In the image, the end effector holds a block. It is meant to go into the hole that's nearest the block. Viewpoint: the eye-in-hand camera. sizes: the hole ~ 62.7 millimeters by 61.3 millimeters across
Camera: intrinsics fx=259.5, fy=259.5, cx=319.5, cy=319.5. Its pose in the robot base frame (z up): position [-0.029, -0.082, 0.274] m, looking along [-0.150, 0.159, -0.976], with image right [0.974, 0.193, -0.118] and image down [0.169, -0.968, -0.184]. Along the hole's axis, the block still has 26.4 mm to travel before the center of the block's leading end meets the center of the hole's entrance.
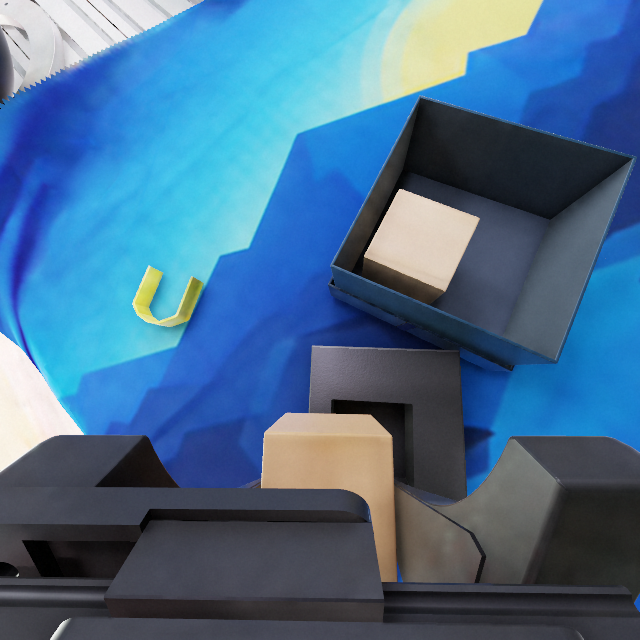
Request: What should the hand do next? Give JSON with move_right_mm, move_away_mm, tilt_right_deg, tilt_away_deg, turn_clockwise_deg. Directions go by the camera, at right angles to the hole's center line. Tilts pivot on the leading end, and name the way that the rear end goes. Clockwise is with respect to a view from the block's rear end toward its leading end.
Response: {"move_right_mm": 29.9, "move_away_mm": -4.8, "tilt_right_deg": -5, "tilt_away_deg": 1, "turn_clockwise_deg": 2}
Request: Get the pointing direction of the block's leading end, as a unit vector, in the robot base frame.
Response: [-0.08, -0.03, -1.00]
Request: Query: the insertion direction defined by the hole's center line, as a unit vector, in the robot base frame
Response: [0.00, 0.00, -1.00]
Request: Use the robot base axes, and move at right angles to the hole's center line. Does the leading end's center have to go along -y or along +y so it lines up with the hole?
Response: +y
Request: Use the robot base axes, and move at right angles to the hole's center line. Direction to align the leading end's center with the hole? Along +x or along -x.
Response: +x
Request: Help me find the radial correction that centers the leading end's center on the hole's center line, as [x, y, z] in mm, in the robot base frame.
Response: [28.7, 9.6, 0.0]
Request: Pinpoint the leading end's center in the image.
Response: x=327, y=461
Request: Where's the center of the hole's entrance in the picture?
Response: x=370, y=445
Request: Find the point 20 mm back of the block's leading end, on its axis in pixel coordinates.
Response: x=327, y=472
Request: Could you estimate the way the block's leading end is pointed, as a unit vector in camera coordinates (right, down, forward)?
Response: [0.03, 0.20, 0.98]
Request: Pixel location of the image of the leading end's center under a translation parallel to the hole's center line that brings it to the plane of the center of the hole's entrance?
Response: x=330, y=449
